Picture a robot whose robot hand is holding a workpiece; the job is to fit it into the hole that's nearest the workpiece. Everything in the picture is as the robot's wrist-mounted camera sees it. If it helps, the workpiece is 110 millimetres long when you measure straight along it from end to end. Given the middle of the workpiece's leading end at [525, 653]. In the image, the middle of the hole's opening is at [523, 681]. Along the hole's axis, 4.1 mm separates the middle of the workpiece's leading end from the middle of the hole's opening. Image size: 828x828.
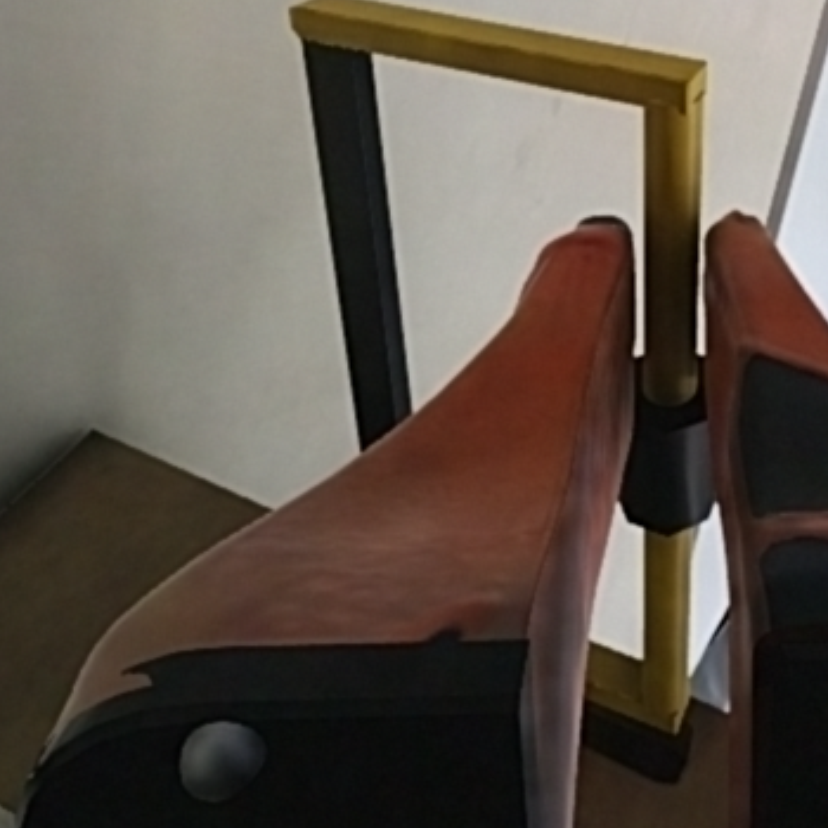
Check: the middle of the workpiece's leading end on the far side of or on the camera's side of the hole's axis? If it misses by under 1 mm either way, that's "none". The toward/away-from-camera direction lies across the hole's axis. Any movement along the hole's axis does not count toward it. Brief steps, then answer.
Leading end at [525, 653], hole at [523, 681]
Gap along the axis ≈ 4.1 mm
Pushed straight in, it lands at [526, 666]
Its miss has a component of 14.1 px away from the camera
Scale that way ≈ 6.76 px/mm
Offset = 14.1 / 6.76 = 2.1 mm
Answer: far side

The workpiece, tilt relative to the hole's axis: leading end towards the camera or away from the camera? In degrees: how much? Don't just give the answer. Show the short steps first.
If it were straight, the workpiece would be seen about 26° from end-on
It's seen about 34° from end-on
Its back end leans 34 - 26 = 8° away from the camera, so its leading end points towards the camera
Answer: 8 degrees towards
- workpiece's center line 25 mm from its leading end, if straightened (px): [520, 564]
